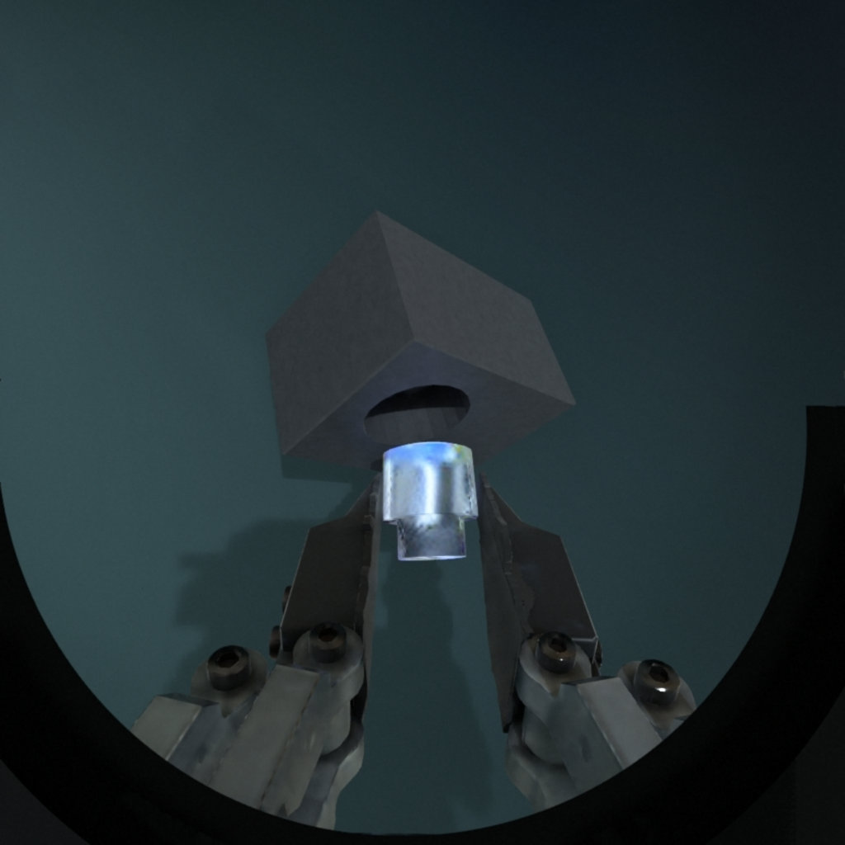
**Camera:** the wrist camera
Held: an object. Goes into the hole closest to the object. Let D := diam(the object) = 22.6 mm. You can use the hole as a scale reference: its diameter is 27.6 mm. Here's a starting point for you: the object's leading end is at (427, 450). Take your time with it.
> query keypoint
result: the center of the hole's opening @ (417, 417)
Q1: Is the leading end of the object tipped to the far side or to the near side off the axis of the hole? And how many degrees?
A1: near side, 12 deg
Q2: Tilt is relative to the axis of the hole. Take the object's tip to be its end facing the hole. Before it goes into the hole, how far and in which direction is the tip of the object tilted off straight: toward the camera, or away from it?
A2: 12° toward the camera
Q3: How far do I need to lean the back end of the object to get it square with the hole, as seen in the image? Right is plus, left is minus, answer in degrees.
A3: 12°
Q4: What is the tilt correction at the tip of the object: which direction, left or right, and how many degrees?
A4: Left, 12°
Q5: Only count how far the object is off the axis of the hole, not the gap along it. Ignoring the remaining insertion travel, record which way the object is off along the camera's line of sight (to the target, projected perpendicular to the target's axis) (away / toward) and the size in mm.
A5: Away, 2.2 mm
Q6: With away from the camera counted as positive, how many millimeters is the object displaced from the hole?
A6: 2.2 mm
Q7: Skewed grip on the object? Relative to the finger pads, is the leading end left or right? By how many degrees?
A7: left, 4 deg
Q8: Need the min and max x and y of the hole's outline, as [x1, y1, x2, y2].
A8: [362, 384, 469, 444]
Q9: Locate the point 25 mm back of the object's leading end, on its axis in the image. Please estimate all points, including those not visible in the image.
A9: (432, 553)
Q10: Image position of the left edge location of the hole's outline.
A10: (363, 431)
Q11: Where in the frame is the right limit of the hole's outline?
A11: (470, 402)
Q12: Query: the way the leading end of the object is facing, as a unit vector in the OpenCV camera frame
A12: [-0.05, -0.96, 0.28]
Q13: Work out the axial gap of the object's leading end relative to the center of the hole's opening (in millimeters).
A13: 8.6 mm
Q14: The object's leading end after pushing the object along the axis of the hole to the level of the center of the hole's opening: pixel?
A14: (418, 420)
